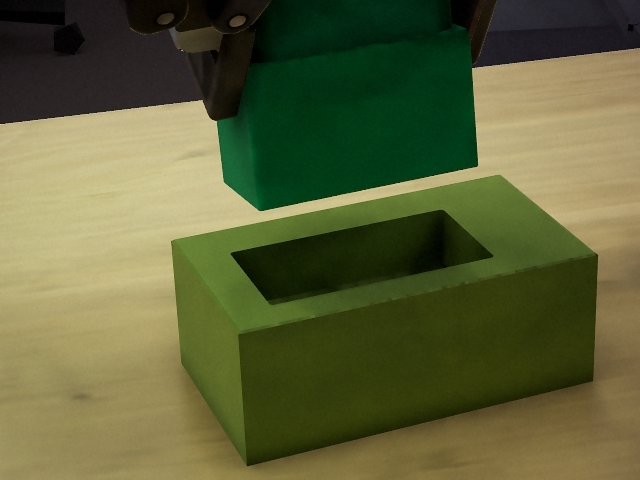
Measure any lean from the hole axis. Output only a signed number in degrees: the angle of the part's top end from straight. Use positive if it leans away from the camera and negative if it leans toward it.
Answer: 7
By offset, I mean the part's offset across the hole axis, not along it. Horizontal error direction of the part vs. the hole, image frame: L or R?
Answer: L
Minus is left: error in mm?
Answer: -2.3 mm
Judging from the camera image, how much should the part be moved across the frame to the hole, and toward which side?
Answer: 2.3 mm toward the right
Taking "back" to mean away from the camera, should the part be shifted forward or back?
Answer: back
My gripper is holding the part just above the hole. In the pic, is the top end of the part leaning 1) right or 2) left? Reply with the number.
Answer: 2
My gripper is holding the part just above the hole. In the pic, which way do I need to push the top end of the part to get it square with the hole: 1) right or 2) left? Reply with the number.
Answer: 1
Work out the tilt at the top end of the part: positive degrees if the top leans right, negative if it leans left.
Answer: -3°
